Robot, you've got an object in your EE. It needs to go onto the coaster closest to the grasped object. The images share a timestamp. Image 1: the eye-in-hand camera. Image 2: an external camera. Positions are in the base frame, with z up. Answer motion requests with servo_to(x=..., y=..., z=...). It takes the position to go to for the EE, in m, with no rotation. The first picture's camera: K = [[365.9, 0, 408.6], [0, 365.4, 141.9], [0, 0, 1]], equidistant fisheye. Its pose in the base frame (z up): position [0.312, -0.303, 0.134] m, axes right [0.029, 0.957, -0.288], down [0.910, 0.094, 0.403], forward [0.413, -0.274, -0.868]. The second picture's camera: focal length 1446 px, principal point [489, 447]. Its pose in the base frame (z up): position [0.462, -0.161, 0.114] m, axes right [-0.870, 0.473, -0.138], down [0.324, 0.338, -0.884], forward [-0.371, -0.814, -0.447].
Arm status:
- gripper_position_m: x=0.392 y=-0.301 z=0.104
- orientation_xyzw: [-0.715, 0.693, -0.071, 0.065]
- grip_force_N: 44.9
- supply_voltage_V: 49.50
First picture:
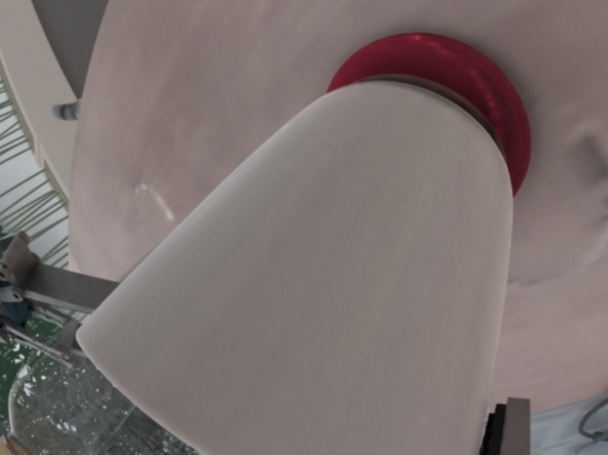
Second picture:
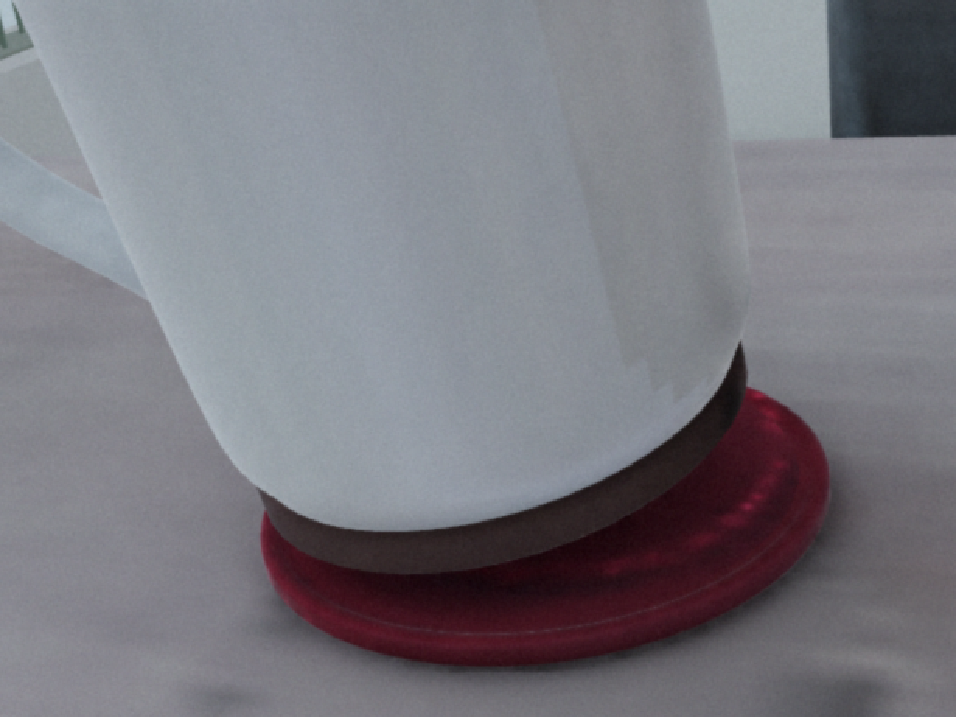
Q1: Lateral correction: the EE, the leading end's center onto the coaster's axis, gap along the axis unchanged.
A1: servo_to(x=0.388, y=-0.299, z=0.104)
